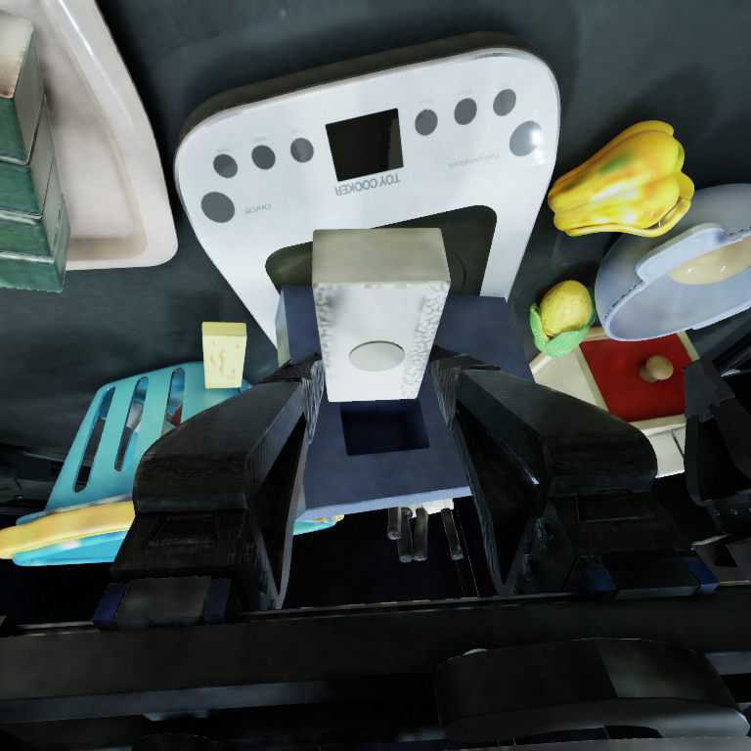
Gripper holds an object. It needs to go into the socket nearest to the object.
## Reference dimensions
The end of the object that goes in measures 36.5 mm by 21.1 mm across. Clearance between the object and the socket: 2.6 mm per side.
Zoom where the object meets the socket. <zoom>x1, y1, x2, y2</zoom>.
<zoom>210, 250, 540, 580</zoom>
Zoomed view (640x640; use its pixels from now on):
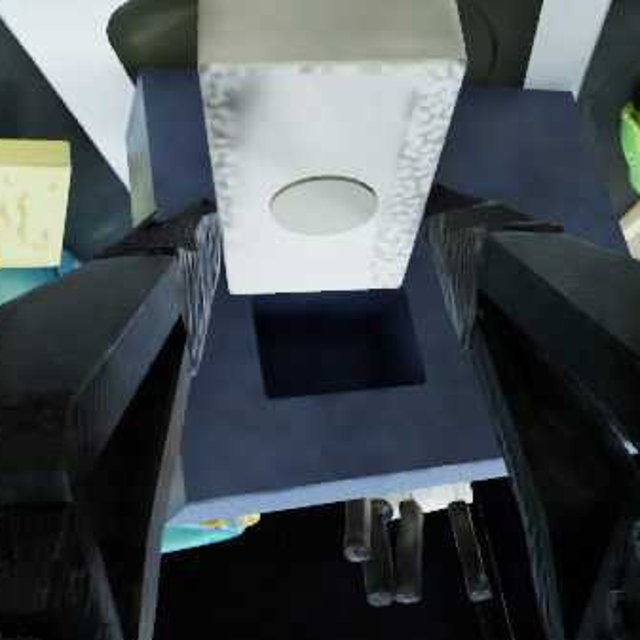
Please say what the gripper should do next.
Swing the object's rear end 16.3° right, pivoting on its leading end. Roll it 7.3° counterclockwise, as seen from its rear end. Shift the object 14.9 mm right and 10.4 mm down in the image. Then guide it straight in.
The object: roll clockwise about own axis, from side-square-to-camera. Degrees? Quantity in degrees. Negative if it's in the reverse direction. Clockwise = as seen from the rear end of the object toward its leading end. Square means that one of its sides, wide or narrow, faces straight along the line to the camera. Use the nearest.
-6.9
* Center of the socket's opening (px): [339, 338]
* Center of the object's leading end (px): [313, 248]
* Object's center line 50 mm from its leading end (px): [323, 103]
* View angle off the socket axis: 28.3°
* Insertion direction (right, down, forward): [-0.32, 0.43, 0.84]
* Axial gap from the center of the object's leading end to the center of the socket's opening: 24.6 mm
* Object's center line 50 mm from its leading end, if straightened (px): [407, 119]
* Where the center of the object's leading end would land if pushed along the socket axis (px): [281, 291]
